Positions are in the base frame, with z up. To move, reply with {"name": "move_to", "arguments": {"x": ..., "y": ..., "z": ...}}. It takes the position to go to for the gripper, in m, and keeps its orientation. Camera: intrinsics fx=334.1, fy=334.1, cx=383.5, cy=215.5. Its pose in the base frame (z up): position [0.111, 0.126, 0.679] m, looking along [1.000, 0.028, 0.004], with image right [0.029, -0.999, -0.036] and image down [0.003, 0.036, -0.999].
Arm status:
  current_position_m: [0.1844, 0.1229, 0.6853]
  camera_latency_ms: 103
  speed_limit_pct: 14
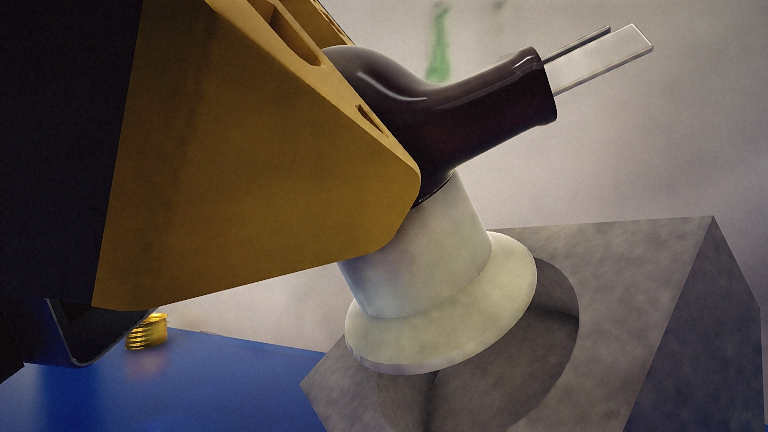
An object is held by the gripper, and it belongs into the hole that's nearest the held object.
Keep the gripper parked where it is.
{"name": "move_to", "arguments": {"x": 0.1844, "y": 0.1229, "z": 0.6853}}
